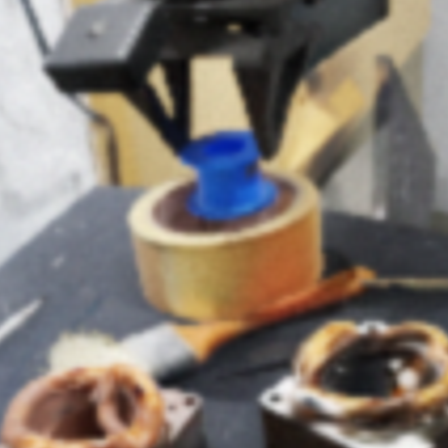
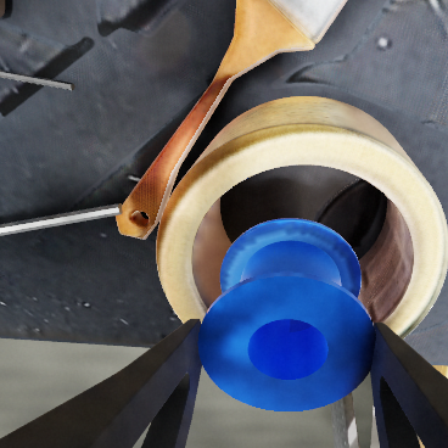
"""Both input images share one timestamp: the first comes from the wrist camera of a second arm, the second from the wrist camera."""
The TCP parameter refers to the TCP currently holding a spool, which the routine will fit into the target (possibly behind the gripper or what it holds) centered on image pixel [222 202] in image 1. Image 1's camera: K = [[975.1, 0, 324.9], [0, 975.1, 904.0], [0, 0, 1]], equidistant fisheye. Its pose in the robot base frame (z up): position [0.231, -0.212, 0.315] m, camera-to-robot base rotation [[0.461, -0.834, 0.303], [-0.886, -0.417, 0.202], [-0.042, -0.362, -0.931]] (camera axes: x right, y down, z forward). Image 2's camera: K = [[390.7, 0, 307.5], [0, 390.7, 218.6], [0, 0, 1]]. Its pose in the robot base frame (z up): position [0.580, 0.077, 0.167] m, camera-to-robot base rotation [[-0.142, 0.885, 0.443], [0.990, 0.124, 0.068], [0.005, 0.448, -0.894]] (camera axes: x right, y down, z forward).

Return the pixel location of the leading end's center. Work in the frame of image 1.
[232, 198]
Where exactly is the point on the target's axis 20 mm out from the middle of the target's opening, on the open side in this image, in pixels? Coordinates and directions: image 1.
[218, 172]
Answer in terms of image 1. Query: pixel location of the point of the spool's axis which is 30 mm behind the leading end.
[225, 153]
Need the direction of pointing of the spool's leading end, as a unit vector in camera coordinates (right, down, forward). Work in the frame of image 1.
[0.06, 0.36, 0.93]
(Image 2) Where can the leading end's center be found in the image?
[291, 280]
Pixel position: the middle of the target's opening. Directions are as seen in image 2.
[303, 271]
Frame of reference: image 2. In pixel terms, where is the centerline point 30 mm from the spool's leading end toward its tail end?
[289, 340]
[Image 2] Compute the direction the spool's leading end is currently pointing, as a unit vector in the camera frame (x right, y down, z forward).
[-0.02, -0.44, 0.90]
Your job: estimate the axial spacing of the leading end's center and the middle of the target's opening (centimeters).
0.10 cm
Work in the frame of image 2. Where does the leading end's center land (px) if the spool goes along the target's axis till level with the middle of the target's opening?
[291, 278]
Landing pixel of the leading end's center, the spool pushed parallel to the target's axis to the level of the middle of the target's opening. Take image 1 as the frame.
[232, 200]
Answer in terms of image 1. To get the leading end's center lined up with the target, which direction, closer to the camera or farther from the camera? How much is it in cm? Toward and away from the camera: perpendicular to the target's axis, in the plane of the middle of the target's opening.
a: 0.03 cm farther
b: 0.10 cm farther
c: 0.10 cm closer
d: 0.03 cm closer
c
